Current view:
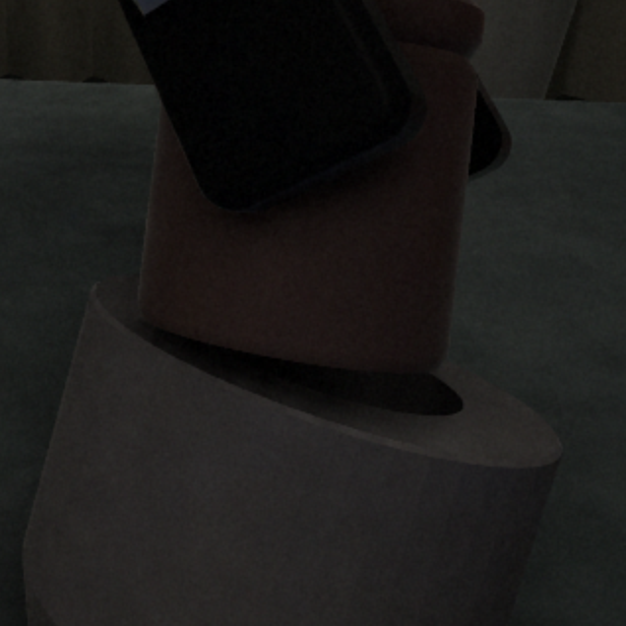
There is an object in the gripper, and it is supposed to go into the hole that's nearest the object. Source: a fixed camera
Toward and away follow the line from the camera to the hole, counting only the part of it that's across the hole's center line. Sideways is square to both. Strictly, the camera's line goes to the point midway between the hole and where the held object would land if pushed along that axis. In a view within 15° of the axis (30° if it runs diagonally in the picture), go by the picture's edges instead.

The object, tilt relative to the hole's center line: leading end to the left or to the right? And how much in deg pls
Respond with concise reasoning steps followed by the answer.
Leading end at (284, 337)
10 mm back along its center line: (294, 248)
If it were straight, that would be at (308, 252)
The difference has a component of 15.0 px to the left
At about 9.59 px/mm, that's 15.0 / 9.59 = 1.6 mm
Its rear end leans asin(1.6 / 10) = 9° that way, so its leading end points to the right
=> Right, 9 degrees

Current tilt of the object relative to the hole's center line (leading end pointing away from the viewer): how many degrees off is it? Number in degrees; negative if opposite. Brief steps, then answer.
Leading end at (284, 337)
10 mm back along its center line: (294, 248)
If it were straight, that would be at (308, 252)
The difference has a component of 1.0 px away from the viewer
At about 1.28 px/mm, that's 1.0 / 1.28 = 0.8 mm
Its rear end leans asin(0.8 / 10) = 5° that way, so its leading end points toward the viewer
=> -5

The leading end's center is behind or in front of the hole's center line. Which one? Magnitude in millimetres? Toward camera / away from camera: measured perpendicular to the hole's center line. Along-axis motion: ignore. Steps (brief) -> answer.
Leading end at (284, 337), hole at (311, 351)
Gap along the axis ≈ 3.5 mm
Pushed straight in, it lands at (275, 367)
Its miss has a component of 26.2 px toward the viewer
Scale that way ≈ 1.97 px/mm
Offset = 26.2 / 1.97 = 13.3 mm
=> In front, 13.3 mm

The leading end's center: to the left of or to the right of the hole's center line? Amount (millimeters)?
Left, 3.2 mm
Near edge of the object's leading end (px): (273, 358)
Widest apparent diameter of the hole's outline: 306 px
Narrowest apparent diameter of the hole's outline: 63 px
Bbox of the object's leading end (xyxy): [136, 307, 446, 375]
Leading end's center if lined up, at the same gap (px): (319, 324)
